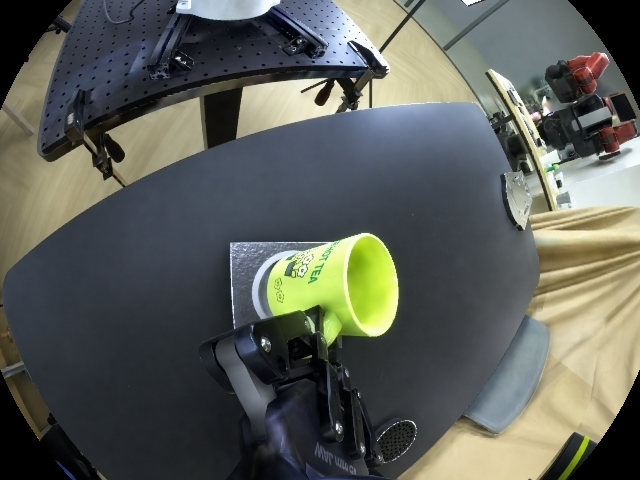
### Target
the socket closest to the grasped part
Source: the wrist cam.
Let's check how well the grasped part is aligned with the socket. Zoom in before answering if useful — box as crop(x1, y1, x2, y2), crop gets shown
crop(200, 170, 410, 380)
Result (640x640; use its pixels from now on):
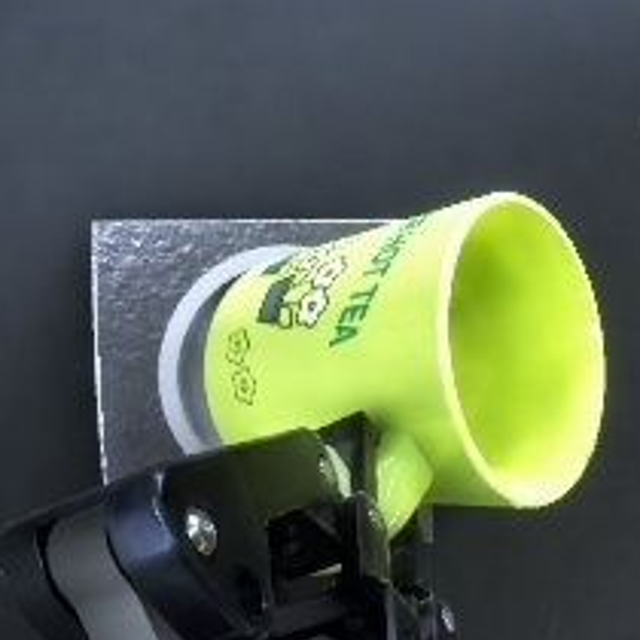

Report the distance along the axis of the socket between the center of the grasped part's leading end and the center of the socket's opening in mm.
Hard to tell from this far: probably 6 to 34 mm. A closer look would settle it.

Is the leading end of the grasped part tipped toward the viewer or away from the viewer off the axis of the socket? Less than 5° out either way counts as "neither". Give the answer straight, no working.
Toward

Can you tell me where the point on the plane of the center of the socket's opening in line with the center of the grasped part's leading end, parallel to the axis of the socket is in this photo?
(286, 371)

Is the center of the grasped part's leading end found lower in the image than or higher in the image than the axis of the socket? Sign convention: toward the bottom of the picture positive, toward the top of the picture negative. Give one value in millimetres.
-1

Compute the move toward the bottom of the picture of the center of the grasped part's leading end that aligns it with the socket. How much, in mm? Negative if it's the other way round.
1

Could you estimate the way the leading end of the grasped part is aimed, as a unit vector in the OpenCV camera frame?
[-0.73, 0.22, 0.65]

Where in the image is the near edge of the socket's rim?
(181, 346)

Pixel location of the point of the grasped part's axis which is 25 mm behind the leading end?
(350, 369)

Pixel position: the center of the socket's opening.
(289, 374)

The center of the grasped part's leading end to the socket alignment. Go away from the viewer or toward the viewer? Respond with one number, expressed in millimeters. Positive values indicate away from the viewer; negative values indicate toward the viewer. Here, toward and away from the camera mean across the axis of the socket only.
1

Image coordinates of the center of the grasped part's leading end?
(300, 374)

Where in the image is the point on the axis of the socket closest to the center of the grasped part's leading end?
(303, 377)

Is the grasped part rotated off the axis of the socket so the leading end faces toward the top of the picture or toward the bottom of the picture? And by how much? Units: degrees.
13° down

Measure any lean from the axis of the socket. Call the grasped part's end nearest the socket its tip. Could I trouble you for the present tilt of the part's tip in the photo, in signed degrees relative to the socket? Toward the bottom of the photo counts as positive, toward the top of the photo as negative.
+13°

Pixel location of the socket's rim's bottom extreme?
(263, 481)

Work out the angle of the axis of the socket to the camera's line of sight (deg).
16
